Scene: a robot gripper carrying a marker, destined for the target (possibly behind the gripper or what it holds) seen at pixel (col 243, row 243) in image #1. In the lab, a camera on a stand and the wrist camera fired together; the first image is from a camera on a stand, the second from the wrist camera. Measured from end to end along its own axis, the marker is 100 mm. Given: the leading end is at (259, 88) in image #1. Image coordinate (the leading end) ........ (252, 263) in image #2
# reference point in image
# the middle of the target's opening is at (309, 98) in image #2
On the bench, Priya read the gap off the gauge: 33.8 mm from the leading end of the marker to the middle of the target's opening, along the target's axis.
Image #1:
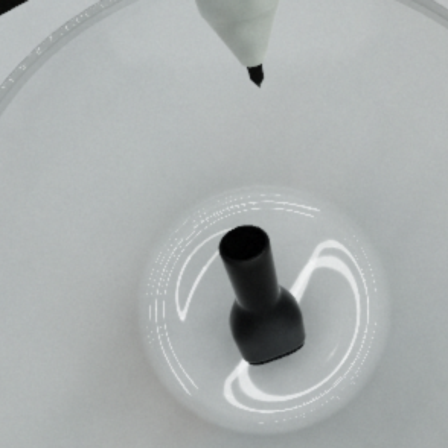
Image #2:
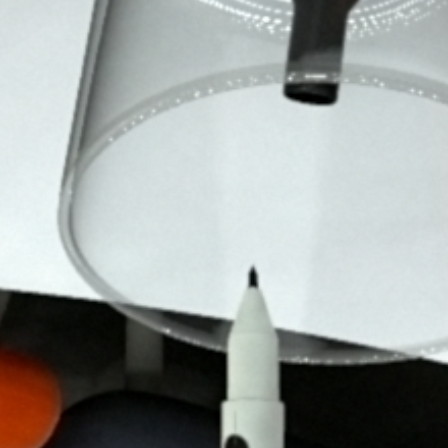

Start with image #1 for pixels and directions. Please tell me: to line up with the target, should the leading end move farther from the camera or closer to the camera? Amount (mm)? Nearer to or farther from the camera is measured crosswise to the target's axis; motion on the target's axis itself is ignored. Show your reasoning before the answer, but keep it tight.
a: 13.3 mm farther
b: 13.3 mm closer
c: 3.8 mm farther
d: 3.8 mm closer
Image #1: leading end at (259, 88), target at (243, 243)
Image #2: leading end at (252, 263), target at (309, 98)
Let g be the gap along the axis, d the offset away from image #1's camera, and s the offset to the right in image #1
s ≈ 8.0 mm
In image #1 it looks 19.8 mm out along the axis: 0.68 g + 0.73 d - 0.05 s = 19.8
In image #2 it looks 31.2 mm out along the axis: 0.97 g + 0.23 d - 0.09 s = 31.2
Solving: g = 33.8 mm, d = -3.8 mm
Final answer: c

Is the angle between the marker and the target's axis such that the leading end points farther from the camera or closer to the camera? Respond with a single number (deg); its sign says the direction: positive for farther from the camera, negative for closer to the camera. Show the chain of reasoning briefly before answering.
If it were straight, the marker would be seen about 64° from end-on
It's seen about 49° from end-on
Its back end leans 64 - 49 = 15° closer to the camera, so its leading end points farther from the camera
Final answer: 15

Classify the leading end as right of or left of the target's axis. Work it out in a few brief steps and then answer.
Leading end at (259, 88), target at (243, 243)
Gap along the axis ≈ 33.8 mm
Pushed straight in, it lands at (287, 247)
Its miss has a component of 41.8 px right
Scale that way ≈ 5.2 px/mm
Offset = 41.8 / 5.2 = 8.0 mm
Final answer: Right

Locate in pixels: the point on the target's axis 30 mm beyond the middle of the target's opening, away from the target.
(204, 113)

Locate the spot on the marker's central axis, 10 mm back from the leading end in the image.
(245, 29)

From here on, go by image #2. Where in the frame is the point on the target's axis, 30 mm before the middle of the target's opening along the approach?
(290, 250)

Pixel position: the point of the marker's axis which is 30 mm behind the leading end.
(253, 427)

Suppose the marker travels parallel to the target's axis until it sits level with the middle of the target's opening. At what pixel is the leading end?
(275, 85)
